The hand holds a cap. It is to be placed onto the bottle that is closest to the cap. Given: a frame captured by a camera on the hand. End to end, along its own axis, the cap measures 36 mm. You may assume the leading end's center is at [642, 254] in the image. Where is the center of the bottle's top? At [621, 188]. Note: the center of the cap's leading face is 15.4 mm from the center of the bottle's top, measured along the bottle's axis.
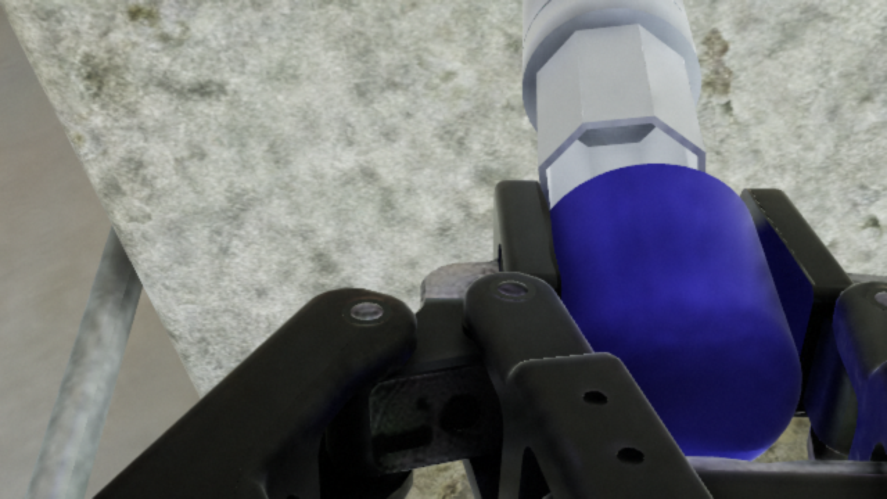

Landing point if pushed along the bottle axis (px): [634, 197]
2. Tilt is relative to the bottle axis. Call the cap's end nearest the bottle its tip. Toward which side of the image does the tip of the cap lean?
Left
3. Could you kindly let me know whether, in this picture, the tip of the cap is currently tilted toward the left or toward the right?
The tip is tilted toward the left.
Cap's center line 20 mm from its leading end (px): [660, 341]
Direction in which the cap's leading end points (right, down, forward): [0.02, -0.64, 0.77]
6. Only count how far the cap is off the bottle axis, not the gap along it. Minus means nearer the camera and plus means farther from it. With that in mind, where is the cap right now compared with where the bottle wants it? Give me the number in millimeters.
+2 mm
